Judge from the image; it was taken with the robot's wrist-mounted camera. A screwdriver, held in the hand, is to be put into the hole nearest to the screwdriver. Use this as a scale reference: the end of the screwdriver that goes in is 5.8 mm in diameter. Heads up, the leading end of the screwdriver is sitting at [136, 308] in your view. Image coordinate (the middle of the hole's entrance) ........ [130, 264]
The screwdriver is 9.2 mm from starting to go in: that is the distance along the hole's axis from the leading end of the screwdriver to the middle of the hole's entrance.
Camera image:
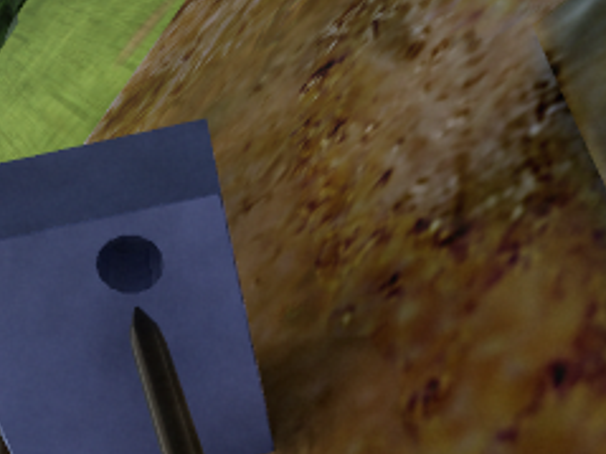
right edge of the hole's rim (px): [164, 264]
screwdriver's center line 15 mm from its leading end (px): [153, 362]
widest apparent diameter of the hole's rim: 68 px
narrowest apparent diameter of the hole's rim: 58 px
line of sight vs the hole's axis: 30°
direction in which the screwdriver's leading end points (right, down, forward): [-0.25, -0.64, 0.73]
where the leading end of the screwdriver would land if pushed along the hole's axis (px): [136, 279]
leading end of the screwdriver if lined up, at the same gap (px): [130, 293]
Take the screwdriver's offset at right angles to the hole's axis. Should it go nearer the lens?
Yes
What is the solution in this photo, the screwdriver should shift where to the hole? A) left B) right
A
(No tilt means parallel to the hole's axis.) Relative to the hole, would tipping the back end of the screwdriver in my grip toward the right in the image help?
No
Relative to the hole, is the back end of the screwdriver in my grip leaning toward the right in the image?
Yes
